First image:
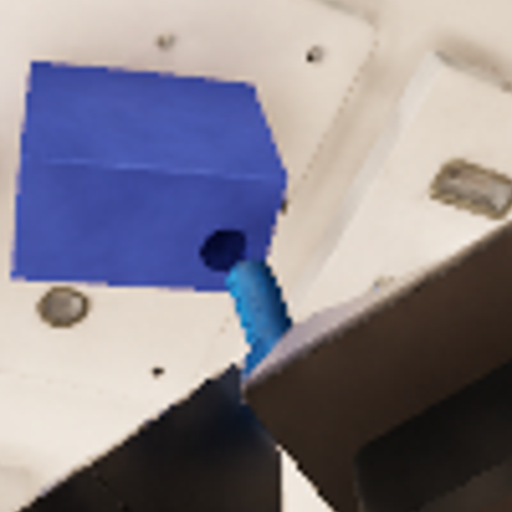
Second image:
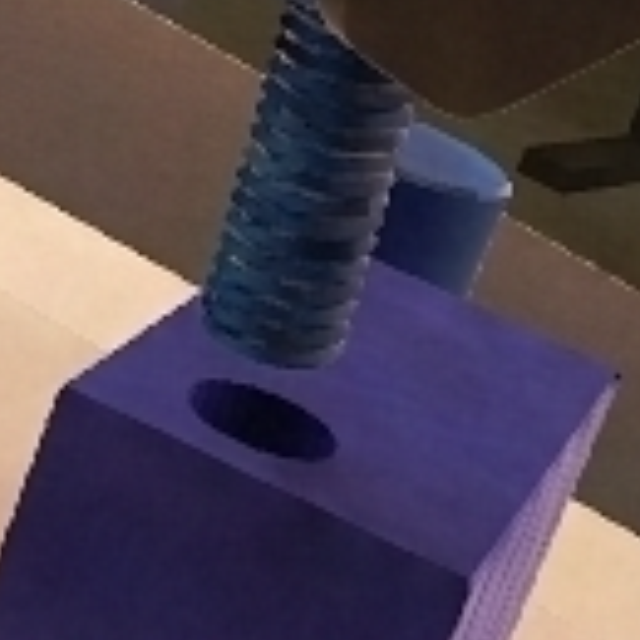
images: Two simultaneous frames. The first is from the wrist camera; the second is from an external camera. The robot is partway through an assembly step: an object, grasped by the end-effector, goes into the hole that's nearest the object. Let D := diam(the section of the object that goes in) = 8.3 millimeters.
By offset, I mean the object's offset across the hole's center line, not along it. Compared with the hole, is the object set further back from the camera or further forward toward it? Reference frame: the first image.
Further back
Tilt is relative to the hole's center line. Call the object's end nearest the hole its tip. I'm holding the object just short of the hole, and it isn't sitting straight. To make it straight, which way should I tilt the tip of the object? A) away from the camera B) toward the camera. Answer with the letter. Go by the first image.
A
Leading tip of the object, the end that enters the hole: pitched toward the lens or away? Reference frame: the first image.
Toward the lens
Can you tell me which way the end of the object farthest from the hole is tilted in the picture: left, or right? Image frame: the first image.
Right
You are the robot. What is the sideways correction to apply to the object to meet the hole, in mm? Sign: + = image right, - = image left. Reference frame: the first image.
-2.9 mm
